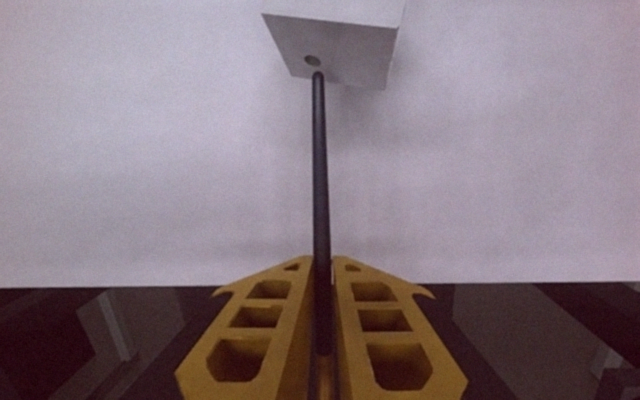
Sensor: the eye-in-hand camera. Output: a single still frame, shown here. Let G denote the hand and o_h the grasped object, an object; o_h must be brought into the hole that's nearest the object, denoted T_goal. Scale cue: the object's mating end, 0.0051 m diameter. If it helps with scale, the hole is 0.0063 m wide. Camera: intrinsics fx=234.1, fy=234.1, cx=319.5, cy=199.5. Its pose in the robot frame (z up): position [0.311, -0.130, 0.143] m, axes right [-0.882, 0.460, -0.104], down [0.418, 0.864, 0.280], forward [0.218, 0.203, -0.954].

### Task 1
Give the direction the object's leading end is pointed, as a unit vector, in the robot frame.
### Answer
[-0.42, -0.89, -0.17]

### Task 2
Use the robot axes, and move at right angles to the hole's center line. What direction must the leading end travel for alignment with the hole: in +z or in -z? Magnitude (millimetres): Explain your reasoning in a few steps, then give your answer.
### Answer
Move right ≈ -2.7 mm, along [-0.71, 0.68, -0.18]
Move away from the camera ≈ 0.3 mm, along [0.34, 0.11, -0.93]
z: -2.7 × -0.18 + 0.3 × -0.93 = 0.2 mm
=> +z, 0.2 mm

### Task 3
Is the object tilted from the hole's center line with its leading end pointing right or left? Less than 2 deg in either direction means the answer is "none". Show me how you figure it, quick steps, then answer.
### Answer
Leading end at (317, 71)
50 mm back along its center line: (321, 208)
If it were straight, that would be at (283, 205)
The difference has a component of 37.8 px right
At about 2.68 px/mm, that's 37.8 / 2.68 = 14.1 mm
Its tail end leans asin(14.1 / 50) = 16° that way, so its leading end points left
=> Left

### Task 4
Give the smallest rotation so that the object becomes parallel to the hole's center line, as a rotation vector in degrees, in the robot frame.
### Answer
[9, -2, -14]

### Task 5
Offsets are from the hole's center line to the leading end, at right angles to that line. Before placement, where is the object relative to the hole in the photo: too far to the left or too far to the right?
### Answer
It's too far to the right.

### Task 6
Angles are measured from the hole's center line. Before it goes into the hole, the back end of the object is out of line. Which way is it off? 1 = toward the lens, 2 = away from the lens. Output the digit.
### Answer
2

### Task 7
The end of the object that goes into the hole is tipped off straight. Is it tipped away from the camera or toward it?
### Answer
toward

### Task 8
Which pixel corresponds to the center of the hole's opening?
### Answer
(312, 61)

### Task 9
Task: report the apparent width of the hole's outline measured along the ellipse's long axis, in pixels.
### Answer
18 px

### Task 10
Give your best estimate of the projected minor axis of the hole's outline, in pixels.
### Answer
10 px

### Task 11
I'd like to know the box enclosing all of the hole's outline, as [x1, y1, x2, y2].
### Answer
[304, 55, 320, 66]

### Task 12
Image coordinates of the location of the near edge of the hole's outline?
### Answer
(313, 56)

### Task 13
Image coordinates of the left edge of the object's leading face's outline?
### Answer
(311, 71)

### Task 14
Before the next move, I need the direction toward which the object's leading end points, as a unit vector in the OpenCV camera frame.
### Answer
[-0.03, -0.99, -0.11]

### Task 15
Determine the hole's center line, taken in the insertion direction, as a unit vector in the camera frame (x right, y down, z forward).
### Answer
[0.24, -0.97, 0.02]

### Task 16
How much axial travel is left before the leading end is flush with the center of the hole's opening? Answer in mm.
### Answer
3.2 mm

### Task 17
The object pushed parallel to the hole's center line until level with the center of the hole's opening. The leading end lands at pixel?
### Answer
(319, 63)

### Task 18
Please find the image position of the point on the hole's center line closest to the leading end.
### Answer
(310, 69)
